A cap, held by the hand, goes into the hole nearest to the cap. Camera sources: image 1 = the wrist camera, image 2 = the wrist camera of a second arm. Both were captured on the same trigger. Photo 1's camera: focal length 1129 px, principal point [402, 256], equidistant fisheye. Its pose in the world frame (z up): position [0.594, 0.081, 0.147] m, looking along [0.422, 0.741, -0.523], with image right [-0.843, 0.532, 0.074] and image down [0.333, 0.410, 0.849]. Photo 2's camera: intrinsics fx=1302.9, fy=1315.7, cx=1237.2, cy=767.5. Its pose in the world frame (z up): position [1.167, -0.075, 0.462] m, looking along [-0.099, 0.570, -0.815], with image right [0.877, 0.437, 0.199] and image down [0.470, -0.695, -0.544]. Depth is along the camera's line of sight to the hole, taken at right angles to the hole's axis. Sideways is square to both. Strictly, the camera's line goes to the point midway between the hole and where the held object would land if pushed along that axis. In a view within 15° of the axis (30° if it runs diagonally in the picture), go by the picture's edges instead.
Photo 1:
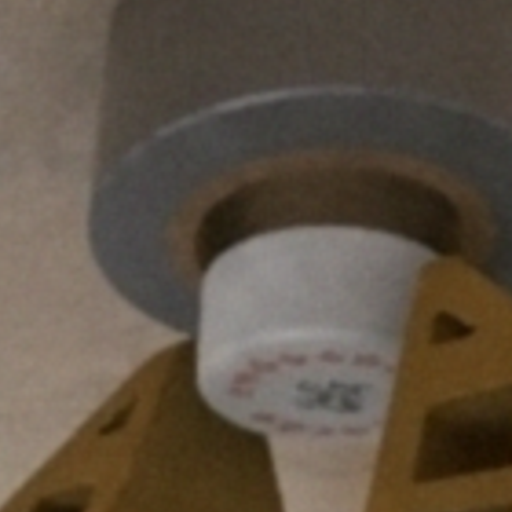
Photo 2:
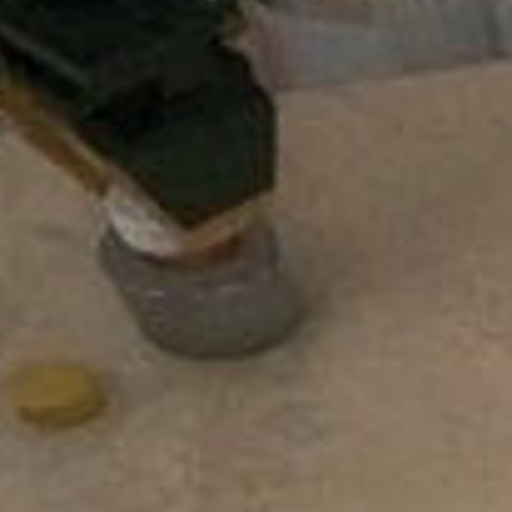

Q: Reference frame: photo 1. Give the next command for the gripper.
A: Swing the cap's tail end 4° to the right, pivoting on its leading end. Shift the cap 4 mm away from the viewer. Then guide it straight in.
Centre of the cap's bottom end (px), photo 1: [333, 296]
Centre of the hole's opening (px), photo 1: [331, 248]
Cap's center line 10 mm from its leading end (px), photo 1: [330, 373]
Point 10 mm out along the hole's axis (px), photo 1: [335, 319]
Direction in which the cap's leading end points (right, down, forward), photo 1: [0.00, -0.85, 0.52]
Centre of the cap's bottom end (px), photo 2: [168, 226]
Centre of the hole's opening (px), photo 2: [189, 245]
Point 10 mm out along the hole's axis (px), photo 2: [177, 222]
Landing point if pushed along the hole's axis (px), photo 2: [178, 246]
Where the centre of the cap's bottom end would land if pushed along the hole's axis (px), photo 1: [330, 232]
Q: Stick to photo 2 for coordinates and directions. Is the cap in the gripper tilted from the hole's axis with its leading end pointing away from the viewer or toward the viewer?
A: Away
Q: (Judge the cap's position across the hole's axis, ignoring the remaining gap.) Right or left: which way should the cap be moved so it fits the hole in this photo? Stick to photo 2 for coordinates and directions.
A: right
